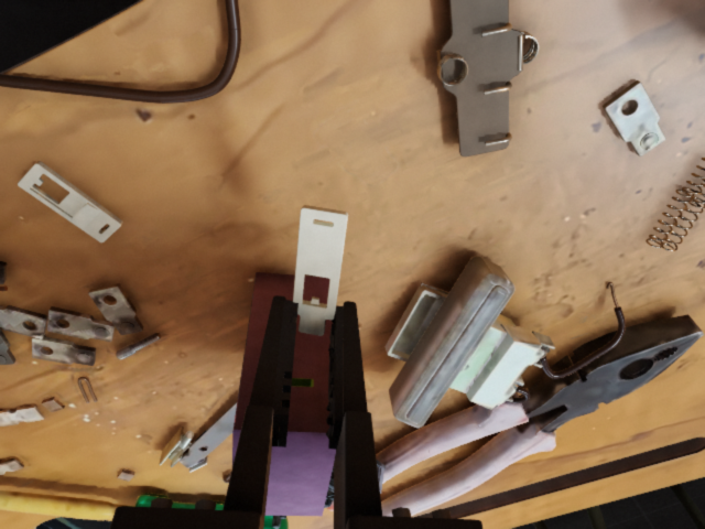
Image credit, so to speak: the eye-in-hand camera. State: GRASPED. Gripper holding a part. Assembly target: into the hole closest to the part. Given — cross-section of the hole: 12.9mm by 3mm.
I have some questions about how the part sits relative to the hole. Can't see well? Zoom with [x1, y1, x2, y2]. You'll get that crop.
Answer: [160, 190, 440, 470]
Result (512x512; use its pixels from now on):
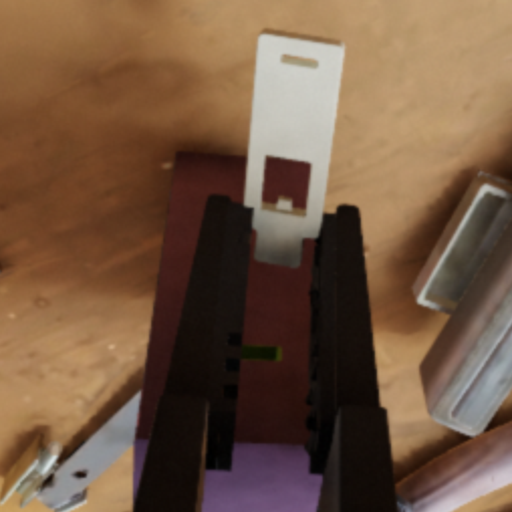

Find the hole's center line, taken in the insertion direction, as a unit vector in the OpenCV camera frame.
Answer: [-0.15, 0.79, 0.59]

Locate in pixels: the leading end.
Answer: (277, 260)

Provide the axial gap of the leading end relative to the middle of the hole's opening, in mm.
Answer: 22.6 mm

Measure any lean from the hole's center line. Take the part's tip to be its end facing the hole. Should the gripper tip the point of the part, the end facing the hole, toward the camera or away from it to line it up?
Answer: Away from it

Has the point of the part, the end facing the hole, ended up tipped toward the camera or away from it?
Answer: Toward the camera

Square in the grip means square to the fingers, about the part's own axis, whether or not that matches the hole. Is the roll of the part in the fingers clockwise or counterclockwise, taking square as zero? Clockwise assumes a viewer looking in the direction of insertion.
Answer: Clockwise

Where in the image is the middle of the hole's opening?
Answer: (240, 351)

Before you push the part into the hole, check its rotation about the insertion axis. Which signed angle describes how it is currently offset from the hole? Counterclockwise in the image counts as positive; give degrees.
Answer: -11°

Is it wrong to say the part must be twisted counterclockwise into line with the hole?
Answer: No

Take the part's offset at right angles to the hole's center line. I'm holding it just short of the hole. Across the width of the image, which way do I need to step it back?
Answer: To the left.

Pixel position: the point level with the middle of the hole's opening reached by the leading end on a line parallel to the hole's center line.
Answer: (264, 352)

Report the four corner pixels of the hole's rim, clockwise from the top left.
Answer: (204, 343), (277, 347), (277, 360), (202, 356)

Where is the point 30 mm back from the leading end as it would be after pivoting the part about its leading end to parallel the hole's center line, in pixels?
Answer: (298, 109)

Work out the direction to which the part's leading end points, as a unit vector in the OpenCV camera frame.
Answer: [-0.13, 0.87, 0.47]
